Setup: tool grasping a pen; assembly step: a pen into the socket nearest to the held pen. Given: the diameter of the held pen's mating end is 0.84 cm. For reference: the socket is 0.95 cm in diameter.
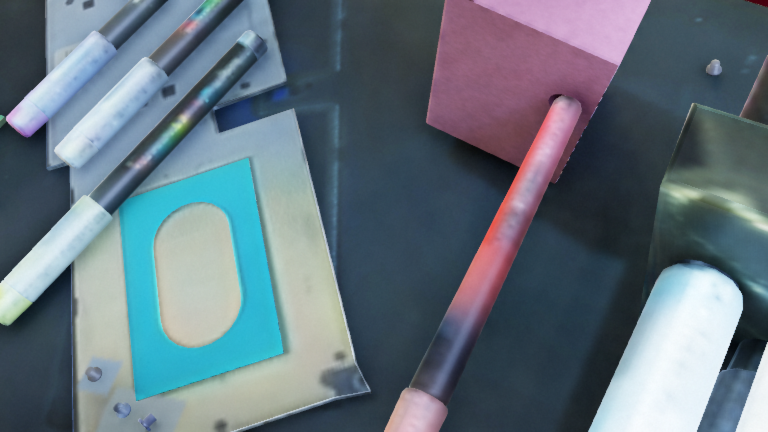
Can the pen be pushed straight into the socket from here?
Not yet. Move the pen 0.9 mm left and 4.8 mm away from the camera. Then push it straight in.

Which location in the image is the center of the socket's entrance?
[564, 105]

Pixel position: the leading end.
[569, 102]

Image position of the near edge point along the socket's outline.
[568, 96]

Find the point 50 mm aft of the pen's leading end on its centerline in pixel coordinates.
[495, 255]

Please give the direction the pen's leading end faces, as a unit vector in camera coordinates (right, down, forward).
[0.45, -0.81, 0.37]

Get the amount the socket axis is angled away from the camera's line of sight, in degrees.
56 degrees

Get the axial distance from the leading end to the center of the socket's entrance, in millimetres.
1.5 mm

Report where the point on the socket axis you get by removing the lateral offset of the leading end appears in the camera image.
[562, 109]

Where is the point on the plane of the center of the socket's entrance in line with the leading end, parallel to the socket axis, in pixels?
[572, 97]

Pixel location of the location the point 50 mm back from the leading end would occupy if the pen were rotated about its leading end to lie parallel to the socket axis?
[493, 254]
